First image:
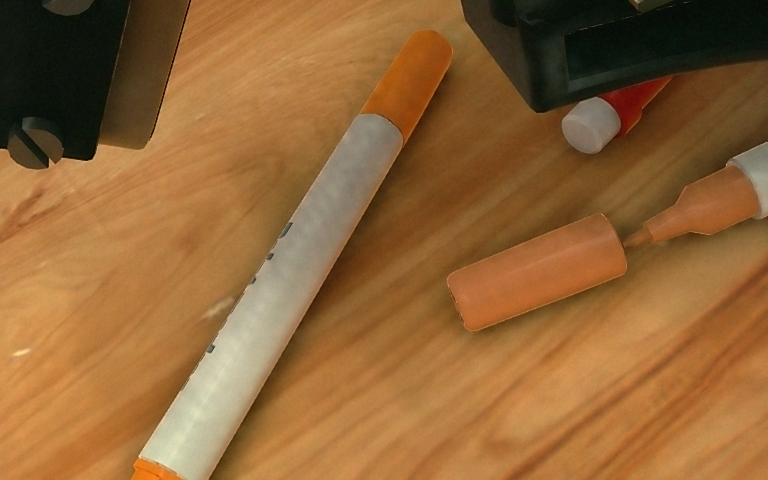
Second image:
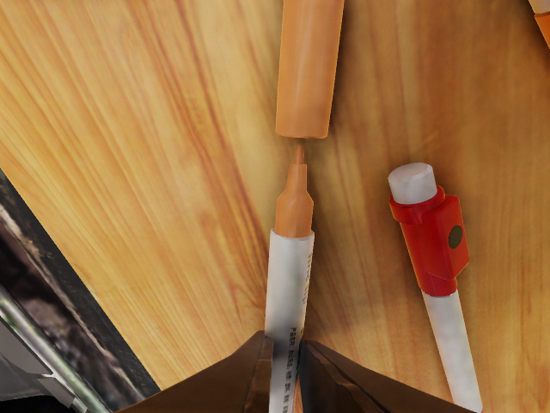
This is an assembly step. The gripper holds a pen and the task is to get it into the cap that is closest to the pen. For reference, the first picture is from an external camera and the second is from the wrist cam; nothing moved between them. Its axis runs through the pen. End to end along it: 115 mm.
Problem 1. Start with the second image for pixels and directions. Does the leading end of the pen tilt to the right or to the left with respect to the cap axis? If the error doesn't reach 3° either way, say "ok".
ok

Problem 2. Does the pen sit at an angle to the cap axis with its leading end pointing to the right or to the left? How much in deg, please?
0°

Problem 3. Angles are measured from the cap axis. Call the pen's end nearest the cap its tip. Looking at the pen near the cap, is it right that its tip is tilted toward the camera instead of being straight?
No

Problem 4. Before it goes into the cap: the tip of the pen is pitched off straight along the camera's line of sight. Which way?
Away from the lens

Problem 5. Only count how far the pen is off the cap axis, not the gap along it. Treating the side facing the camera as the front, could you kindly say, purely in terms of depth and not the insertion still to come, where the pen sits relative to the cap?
Behind it

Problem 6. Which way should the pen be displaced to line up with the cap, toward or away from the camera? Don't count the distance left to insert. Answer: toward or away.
toward

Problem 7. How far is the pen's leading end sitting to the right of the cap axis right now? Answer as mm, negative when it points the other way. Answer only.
0
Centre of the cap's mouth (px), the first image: (611, 243)
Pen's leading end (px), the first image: (623, 245)
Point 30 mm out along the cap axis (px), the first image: (761, 184)
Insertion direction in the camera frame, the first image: [-0.93, 0.37, 0.00]
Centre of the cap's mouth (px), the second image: (301, 135)
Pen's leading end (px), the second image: (300, 144)
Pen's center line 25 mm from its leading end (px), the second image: (292, 233)
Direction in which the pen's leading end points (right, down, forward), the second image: [0.06, -0.96, -0.27]
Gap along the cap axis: 2 mm
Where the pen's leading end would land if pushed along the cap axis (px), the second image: (301, 135)
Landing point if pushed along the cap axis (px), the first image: (611, 249)

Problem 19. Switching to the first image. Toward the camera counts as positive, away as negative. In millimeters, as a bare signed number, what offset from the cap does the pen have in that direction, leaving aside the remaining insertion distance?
-2

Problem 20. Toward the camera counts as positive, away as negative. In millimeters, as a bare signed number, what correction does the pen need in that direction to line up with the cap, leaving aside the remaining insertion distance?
2
